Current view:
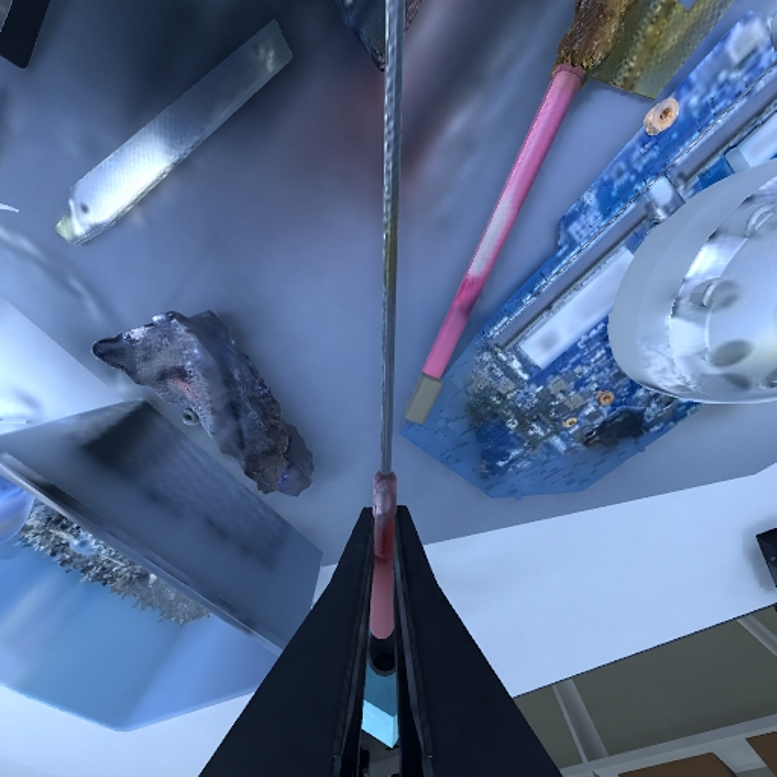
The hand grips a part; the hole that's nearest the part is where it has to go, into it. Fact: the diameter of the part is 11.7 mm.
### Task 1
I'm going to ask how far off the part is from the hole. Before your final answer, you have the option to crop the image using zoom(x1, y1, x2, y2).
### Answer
zoom(290, 560, 460, 730)
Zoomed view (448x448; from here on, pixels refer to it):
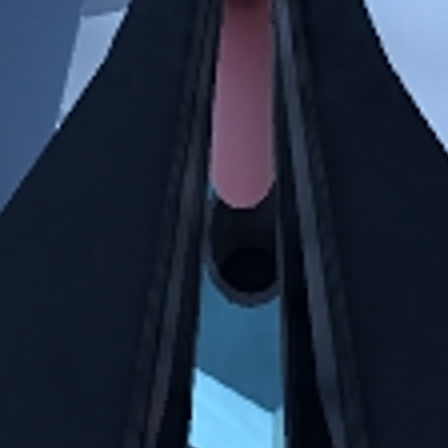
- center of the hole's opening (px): (250, 232)
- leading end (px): (242, 171)
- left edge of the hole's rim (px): (208, 231)
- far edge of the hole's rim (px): (251, 177)
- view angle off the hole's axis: 23°
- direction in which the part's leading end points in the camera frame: [-0.02, 0.95, 0.31]
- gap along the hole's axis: 0.023 m
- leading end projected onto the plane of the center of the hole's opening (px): (241, 246)

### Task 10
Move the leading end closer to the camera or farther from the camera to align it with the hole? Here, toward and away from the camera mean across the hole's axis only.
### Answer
farther

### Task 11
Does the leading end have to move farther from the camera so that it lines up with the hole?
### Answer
yes

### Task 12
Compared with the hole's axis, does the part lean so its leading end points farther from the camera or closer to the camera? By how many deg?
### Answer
1° closer
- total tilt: 1°
